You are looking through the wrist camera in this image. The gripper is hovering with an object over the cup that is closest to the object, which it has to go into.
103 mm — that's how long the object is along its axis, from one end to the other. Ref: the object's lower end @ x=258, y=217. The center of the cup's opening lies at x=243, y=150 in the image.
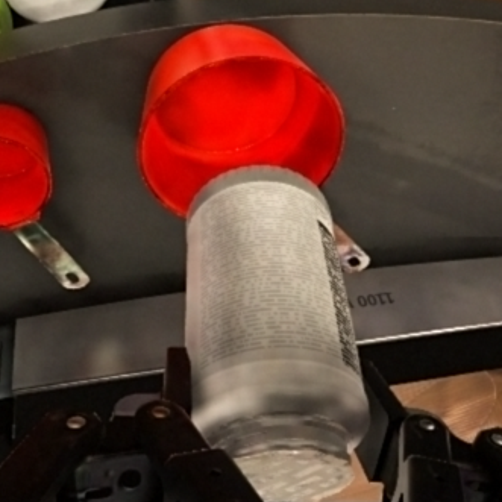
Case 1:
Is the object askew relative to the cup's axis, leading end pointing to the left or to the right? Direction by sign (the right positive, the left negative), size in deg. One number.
+7

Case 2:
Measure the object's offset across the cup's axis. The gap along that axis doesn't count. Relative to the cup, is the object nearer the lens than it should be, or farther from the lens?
Nearer

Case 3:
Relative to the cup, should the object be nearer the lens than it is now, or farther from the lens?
Farther

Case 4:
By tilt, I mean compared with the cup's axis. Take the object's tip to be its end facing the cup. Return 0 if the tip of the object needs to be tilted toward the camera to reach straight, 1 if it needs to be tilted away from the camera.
0

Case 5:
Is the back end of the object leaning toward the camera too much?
Yes

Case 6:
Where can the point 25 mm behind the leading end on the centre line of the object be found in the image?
x=263, y=265

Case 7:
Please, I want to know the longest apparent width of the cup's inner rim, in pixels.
200

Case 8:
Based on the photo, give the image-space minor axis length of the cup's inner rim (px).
159

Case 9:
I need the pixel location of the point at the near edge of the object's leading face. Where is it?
x=241, y=164

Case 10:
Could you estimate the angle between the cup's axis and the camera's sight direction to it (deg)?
38

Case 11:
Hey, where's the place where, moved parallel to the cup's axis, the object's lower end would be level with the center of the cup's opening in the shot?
x=234, y=142

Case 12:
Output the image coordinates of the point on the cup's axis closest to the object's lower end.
x=268, y=225
